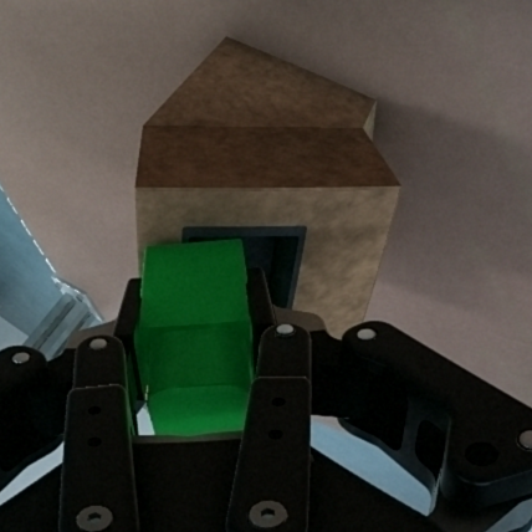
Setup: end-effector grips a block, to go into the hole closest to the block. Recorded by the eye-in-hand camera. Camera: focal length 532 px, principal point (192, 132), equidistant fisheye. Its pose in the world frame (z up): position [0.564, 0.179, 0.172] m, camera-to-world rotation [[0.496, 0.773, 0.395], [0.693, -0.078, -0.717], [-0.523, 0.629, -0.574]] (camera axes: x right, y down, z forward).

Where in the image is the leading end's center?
(200, 310)
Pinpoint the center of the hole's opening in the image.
(237, 309)
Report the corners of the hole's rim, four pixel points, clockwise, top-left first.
(188, 236), (299, 235), (275, 365), (185, 367)
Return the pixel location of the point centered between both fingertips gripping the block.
(197, 299)
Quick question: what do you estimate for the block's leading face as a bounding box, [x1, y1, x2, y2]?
[144, 237, 246, 367]
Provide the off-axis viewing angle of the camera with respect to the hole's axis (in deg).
46.0°
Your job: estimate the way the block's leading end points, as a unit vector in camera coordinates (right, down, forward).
[-0.01, -0.43, 0.90]
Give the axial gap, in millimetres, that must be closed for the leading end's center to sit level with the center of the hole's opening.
2 mm
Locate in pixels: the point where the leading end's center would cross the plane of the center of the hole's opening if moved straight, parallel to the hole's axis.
(200, 307)
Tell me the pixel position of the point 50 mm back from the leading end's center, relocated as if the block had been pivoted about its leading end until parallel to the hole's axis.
(207, 428)
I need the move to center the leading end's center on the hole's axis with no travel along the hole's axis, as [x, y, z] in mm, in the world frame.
[8.3, 8.3, -6.6]
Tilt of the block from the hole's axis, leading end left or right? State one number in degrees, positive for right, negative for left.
0.7
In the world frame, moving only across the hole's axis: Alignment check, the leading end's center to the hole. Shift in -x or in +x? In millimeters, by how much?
+x, 8 mm
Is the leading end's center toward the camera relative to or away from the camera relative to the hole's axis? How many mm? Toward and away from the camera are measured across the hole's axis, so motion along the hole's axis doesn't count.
toward, 3 mm
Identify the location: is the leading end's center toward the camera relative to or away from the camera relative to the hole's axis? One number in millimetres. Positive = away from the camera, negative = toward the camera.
-3
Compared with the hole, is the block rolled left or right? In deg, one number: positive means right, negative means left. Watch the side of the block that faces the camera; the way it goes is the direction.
-6.4
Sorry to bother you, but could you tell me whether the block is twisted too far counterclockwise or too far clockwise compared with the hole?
Counterclockwise
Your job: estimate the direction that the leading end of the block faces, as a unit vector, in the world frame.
[0.01, -0.62, -0.78]
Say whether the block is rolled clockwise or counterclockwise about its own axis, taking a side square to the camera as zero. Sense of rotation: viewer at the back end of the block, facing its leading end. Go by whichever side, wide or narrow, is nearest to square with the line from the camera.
counterclockwise
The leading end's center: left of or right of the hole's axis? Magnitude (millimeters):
left, 13 mm
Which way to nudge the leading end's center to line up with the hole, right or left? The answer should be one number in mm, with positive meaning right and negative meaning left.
13
